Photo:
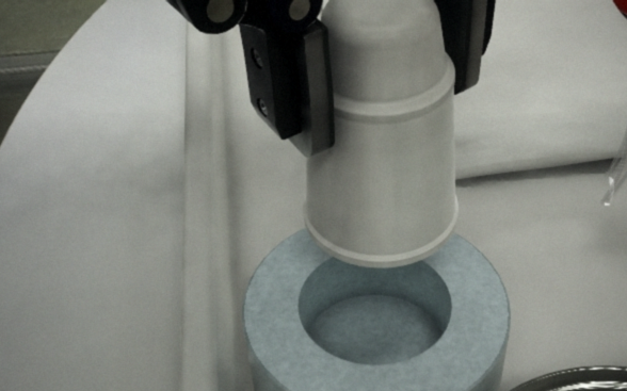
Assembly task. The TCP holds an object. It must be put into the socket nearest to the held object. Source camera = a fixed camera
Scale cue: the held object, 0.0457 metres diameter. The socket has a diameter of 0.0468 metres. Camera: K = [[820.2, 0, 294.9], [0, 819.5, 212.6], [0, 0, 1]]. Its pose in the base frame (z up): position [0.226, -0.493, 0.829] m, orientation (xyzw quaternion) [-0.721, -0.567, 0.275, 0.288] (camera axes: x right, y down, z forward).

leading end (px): (379, 212)
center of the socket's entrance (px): (374, 302)
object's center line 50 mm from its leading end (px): (379, 71)
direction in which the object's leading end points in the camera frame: [0.07, 0.72, 0.69]
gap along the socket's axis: 24.7 mm
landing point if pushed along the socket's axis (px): (379, 268)
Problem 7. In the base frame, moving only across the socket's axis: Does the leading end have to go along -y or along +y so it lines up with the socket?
-y
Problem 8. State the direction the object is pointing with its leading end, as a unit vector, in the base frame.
[-0.01, 0.00, -1.00]
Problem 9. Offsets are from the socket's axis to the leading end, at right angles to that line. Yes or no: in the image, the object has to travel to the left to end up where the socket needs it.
Yes
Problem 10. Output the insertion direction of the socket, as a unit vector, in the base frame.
[0.00, 0.00, -1.00]
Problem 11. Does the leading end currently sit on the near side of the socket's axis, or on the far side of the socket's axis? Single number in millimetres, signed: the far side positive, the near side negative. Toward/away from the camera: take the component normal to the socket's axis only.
14.1
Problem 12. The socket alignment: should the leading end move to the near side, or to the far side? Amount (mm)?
near side, 14.1 mm
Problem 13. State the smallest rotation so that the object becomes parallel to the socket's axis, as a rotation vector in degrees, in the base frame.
[0, 0, 0]
